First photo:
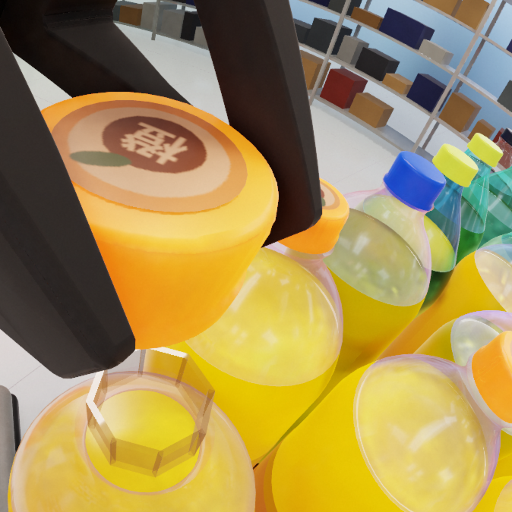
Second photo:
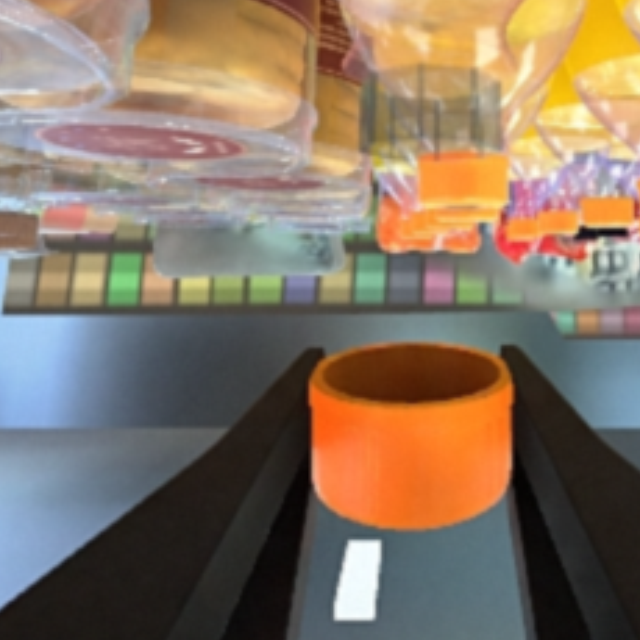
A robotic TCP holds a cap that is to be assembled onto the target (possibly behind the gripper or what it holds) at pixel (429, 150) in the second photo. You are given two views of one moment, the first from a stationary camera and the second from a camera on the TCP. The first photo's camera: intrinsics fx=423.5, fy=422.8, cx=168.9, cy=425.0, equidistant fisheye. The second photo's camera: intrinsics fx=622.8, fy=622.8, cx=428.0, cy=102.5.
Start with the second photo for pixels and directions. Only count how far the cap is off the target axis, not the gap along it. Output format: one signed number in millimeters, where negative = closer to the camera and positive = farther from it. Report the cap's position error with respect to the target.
-7.2
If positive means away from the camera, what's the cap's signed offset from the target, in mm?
-7.2 mm
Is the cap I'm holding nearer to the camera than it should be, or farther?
It's nearer than it should be.
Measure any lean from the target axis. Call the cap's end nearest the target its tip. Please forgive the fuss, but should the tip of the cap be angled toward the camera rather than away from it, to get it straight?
No
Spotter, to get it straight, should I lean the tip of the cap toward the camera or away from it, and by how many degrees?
Away from the camera, 8°
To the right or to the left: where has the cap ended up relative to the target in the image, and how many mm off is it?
To the left, 2.6 mm
